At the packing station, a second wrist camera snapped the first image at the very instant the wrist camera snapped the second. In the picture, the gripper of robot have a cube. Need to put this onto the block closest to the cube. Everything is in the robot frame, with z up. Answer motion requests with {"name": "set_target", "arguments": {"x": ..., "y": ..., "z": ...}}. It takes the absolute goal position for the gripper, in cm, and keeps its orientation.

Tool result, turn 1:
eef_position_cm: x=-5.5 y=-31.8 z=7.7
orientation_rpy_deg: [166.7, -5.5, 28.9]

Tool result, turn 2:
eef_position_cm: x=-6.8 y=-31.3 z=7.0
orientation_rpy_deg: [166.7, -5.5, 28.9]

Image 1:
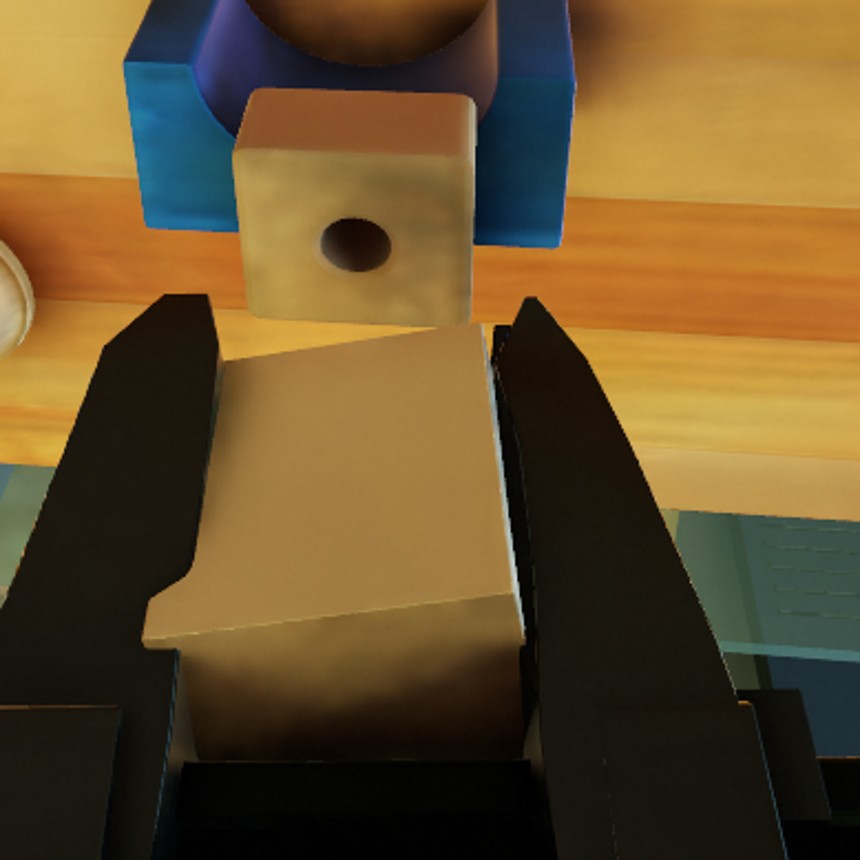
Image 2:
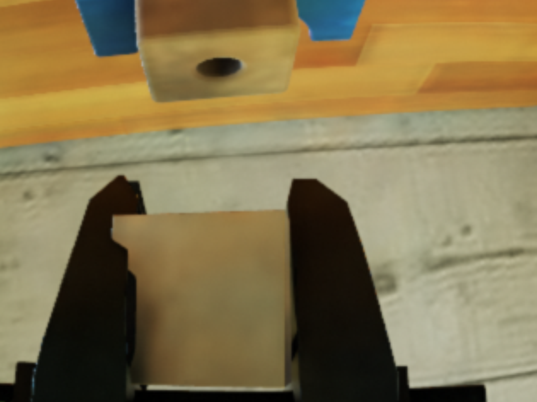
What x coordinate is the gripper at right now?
-6.8
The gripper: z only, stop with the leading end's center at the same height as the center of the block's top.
{"name": "set_target", "arguments": {"x": -6.8, "y": -31.3, "z": 3.9}}
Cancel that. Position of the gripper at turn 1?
x=-5.5 y=-31.8 z=7.7
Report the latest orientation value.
[166.7, -5.5, 28.9]
